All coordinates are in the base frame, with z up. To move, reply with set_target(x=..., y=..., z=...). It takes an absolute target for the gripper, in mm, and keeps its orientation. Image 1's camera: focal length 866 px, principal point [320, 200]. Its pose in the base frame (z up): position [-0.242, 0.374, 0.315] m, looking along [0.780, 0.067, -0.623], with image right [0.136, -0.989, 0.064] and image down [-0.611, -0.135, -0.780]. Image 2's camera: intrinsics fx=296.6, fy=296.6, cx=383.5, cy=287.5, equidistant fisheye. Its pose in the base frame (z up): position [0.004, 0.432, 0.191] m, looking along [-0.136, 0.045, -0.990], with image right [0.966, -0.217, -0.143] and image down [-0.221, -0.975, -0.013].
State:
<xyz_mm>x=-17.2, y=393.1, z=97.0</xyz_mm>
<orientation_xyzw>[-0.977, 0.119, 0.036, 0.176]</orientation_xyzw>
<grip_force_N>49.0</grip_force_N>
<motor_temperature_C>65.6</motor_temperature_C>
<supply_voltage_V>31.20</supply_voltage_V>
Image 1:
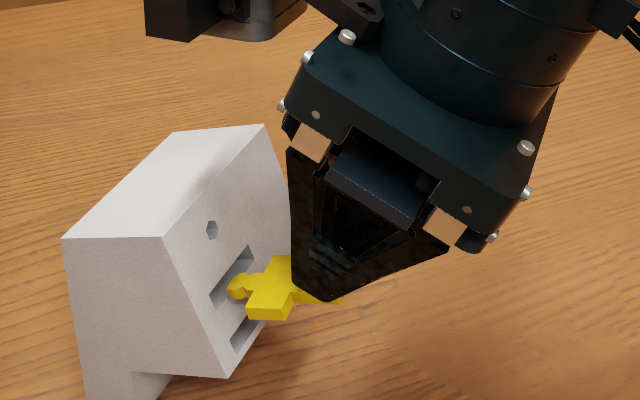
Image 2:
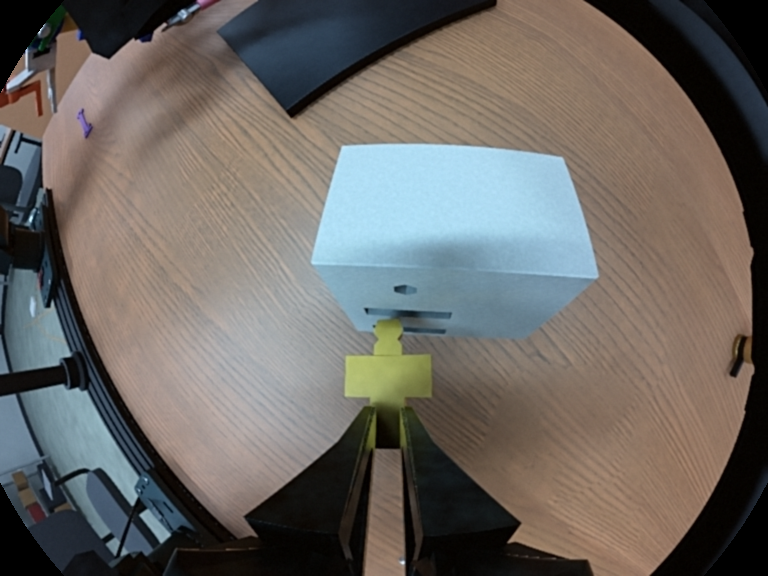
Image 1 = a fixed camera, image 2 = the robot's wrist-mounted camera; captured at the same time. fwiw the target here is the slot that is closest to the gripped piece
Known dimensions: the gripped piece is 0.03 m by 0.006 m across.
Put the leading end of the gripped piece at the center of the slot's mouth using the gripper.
set_target(x=-10.2, y=393.7, z=95.0)

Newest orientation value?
[-0.977, 0.119, 0.036, 0.176]
